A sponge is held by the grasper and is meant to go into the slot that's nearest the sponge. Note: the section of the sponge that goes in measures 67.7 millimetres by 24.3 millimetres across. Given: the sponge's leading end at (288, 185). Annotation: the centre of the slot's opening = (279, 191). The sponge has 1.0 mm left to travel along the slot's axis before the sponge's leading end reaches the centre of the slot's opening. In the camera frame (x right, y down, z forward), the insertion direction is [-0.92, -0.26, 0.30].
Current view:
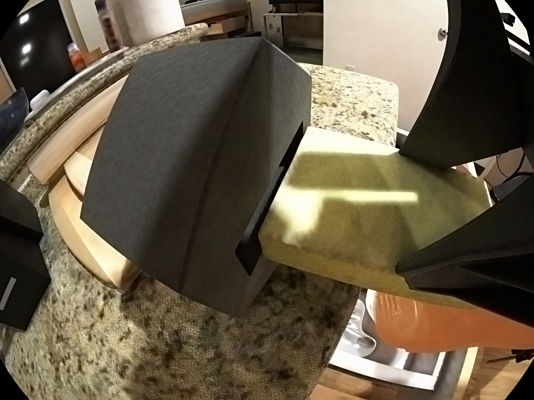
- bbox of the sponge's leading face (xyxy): [256, 125, 307, 257]
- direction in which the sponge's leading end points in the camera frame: [-0.92, -0.26, 0.29]
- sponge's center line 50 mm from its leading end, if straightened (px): (390, 213)
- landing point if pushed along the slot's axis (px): (286, 184)
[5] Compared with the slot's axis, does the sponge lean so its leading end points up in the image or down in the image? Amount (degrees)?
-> 0°
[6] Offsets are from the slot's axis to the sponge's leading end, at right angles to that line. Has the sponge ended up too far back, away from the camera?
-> Yes
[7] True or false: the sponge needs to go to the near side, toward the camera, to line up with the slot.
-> True
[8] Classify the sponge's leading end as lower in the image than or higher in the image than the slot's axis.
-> higher
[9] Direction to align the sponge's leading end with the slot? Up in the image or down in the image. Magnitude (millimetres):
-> down, 3.9 mm
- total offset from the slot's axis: 9.8 mm
